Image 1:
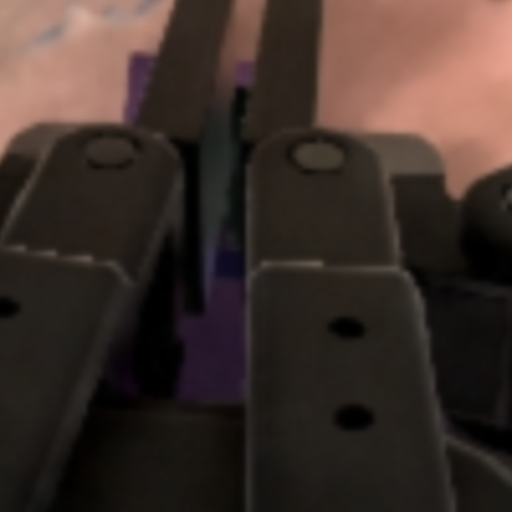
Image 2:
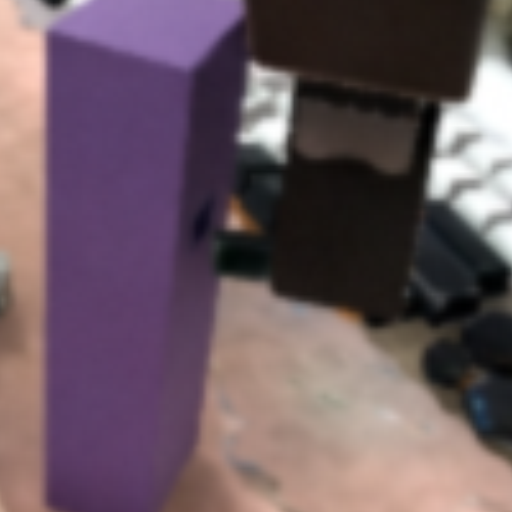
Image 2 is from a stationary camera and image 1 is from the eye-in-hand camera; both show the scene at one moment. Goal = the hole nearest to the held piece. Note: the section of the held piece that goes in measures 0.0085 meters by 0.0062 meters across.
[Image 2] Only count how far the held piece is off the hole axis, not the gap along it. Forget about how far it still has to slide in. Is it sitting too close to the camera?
No
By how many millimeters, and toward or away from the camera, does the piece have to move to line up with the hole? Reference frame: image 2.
2.6 mm toward the camera.
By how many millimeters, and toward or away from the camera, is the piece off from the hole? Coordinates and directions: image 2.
2.6 mm away from the camera.
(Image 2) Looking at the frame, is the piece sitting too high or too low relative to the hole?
Too low
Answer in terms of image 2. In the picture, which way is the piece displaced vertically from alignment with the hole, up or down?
Down
